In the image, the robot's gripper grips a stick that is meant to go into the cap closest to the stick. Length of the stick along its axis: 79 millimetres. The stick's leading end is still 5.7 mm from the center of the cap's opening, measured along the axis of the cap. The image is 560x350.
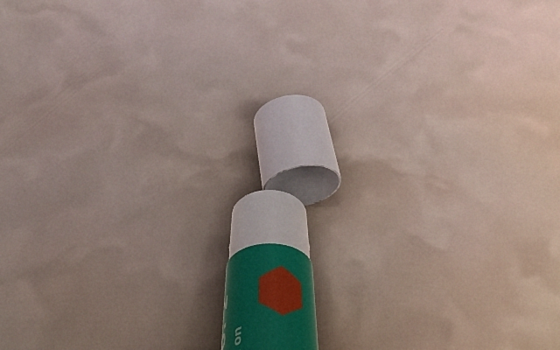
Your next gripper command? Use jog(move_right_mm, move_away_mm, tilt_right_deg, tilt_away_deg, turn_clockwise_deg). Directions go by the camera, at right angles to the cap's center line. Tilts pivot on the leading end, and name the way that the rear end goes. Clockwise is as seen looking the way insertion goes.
jog(9.0, -0.6, 6, 12, 0)
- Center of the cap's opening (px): (302, 186)
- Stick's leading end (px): (269, 214)
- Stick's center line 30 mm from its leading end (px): (269, 327)
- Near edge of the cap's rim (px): (299, 166)
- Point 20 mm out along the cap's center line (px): (316, 261)
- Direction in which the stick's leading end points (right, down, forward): [-0.02, -0.71, 0.70]
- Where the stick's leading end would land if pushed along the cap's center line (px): (266, 194)
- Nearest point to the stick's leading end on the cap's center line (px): (305, 206)
